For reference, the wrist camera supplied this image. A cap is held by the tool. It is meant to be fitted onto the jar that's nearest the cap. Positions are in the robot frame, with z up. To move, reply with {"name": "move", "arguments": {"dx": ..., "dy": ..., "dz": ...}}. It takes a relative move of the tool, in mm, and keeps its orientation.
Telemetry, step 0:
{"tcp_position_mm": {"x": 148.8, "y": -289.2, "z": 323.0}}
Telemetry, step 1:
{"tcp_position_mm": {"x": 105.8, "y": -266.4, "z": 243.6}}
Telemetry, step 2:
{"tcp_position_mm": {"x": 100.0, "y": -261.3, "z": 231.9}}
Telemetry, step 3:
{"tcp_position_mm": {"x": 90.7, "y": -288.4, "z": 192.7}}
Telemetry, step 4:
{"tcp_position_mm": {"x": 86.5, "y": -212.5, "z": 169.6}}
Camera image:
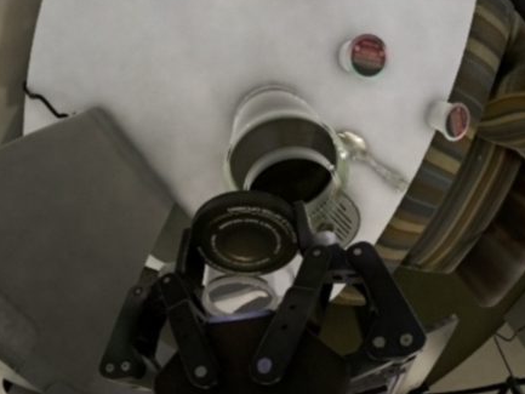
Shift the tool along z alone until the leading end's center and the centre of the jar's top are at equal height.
{"name": "move", "arguments": {"dx": 0.0, "dy": 0.0, "dz": -4.4}}
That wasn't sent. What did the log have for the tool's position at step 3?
{"x": 90.7, "y": -288.4, "z": 192.7}
